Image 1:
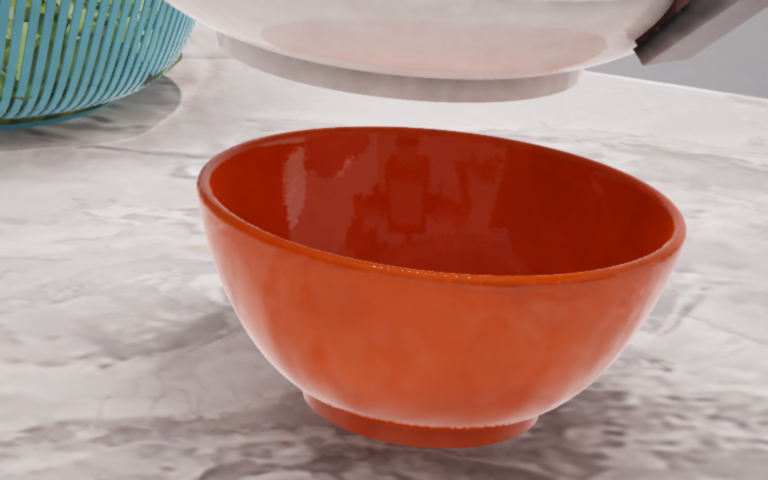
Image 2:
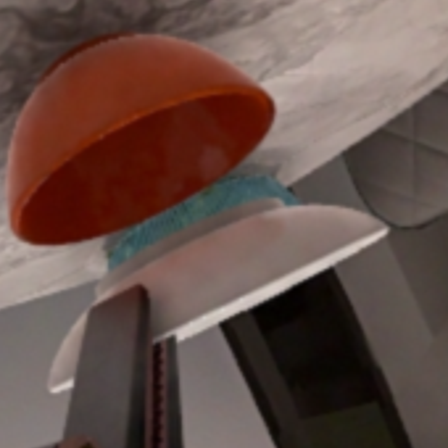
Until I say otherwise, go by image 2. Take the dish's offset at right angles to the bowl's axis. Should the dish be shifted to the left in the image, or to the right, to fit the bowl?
It should be shifted to the left.

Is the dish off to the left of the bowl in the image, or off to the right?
It's off to the right.

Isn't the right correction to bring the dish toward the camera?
Yes

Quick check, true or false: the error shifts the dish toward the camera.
False
